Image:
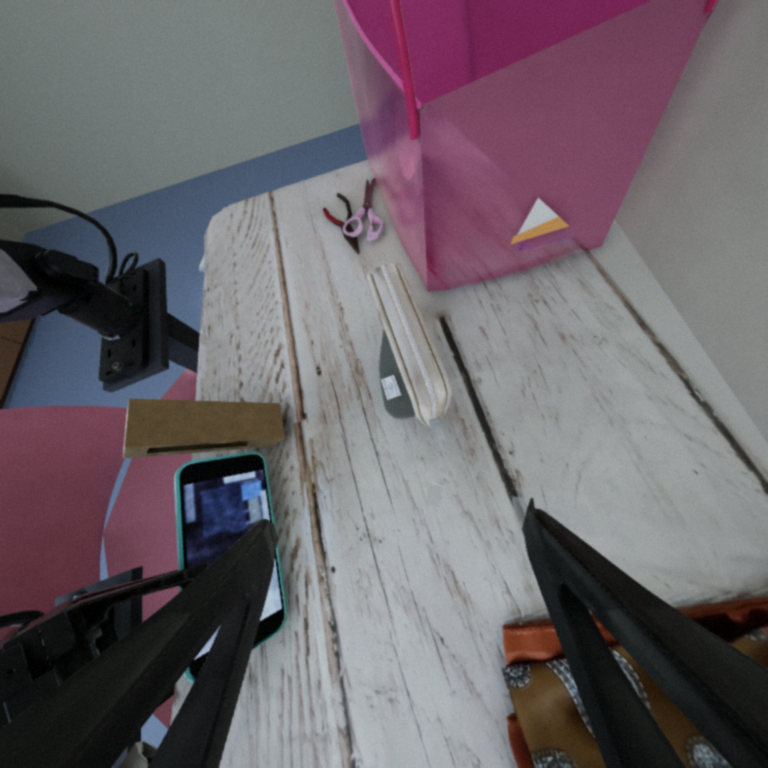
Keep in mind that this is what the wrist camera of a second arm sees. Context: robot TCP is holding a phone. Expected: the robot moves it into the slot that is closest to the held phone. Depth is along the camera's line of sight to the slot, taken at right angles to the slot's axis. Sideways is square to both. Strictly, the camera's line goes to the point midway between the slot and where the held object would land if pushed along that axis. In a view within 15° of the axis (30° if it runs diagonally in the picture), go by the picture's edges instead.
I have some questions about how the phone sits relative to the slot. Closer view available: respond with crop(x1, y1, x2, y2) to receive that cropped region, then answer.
crop(100, 370, 350, 620)
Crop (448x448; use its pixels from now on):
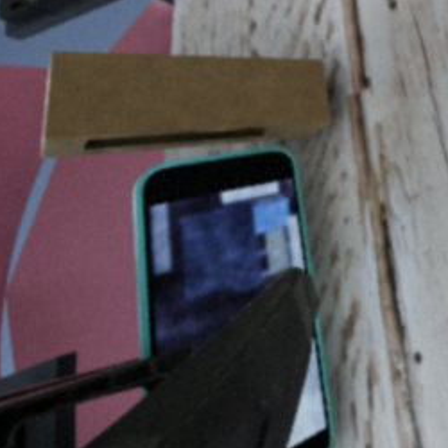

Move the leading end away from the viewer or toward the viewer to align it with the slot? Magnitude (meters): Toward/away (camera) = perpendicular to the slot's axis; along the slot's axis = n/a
Can't tell exactly from this view: probably between 0.0160 m toward and 0.0020 m toward. I'd look again from closer, or from another side.

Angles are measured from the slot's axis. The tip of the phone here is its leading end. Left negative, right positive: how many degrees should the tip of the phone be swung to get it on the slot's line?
2.4°

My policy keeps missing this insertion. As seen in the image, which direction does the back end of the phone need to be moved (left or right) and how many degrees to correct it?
Left, 2.4 degrees

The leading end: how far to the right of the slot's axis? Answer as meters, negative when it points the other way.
+0.0154

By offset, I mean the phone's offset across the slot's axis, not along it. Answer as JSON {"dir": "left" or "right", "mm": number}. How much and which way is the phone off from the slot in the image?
{"dir": "right", "mm": 15.4}

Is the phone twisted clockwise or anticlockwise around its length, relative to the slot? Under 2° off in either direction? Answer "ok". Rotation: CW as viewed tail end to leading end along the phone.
ok

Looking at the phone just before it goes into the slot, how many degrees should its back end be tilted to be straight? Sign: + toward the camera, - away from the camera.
+4.8°

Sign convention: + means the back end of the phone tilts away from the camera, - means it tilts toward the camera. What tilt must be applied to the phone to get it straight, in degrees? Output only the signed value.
-4.8

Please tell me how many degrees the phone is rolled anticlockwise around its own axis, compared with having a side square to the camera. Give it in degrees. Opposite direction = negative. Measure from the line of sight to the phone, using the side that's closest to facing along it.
-15.5
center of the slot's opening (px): [186, 137]
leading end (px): [220, 155]
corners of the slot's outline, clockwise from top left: [87, 139], [272, 127], [264, 136], [83, 149]
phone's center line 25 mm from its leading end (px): [225, 201]
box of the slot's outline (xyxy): [83, 127, 272, 149]
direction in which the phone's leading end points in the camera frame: [-0.27, -0.92, 0.29]
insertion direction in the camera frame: [-0.27, -0.88, 0.38]
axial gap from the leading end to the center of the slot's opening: 0.0110 m
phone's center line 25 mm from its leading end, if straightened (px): [223, 201]
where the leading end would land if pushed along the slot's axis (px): [219, 136]
